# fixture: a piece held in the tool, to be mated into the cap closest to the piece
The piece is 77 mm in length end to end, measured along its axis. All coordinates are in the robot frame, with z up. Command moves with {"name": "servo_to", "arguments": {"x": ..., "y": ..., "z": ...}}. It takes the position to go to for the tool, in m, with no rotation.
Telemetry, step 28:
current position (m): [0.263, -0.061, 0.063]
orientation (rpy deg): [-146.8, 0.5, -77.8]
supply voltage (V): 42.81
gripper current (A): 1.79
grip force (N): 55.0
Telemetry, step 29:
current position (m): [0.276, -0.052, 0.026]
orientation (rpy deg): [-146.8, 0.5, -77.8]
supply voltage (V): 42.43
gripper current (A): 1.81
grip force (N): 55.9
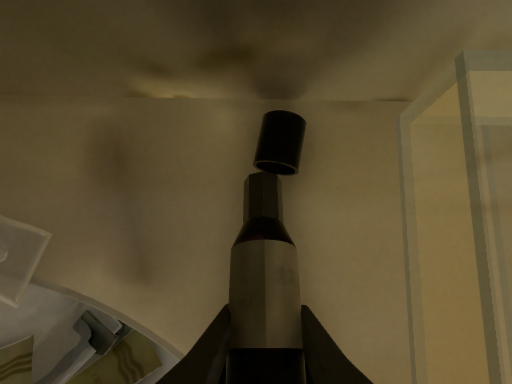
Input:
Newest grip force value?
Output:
55.9 N

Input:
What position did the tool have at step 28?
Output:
[0.263, -0.061, 0.063]

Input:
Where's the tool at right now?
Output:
[0.276, -0.052, 0.026]
